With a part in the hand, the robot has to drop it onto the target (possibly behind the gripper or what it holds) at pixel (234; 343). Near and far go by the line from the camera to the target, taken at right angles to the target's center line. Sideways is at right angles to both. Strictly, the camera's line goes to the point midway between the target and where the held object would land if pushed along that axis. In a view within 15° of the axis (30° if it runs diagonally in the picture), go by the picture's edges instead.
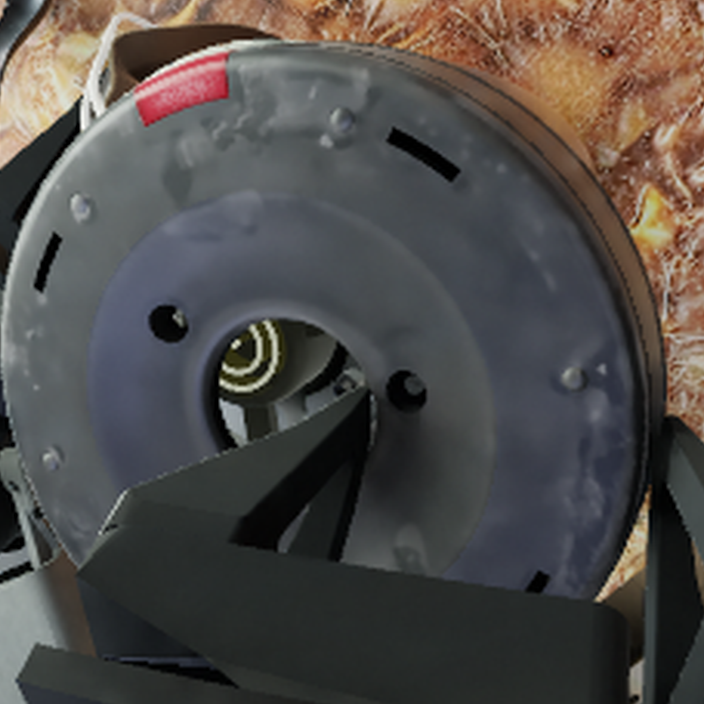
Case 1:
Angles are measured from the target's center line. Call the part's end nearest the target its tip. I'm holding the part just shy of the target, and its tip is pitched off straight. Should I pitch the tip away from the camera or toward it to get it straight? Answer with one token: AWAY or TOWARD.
TOWARD

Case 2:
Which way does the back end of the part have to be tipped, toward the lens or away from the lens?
Away from the lens

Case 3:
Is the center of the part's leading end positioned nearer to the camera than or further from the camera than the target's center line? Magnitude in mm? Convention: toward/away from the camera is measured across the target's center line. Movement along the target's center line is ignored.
nearer, 23.7 mm

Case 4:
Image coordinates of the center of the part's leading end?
[327, 380]

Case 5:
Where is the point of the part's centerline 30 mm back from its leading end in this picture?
[271, 421]

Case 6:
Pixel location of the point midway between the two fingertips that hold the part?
[514, 426]

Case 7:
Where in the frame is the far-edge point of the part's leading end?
[119, 512]

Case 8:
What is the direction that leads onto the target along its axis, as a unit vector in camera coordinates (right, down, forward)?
[0.38, -0.38, 0.84]

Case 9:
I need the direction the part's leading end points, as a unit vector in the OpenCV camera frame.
[0.33, -0.34, 0.88]

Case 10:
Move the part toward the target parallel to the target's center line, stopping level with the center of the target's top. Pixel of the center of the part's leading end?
[345, 366]

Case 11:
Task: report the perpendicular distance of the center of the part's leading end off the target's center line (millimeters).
30.9 mm
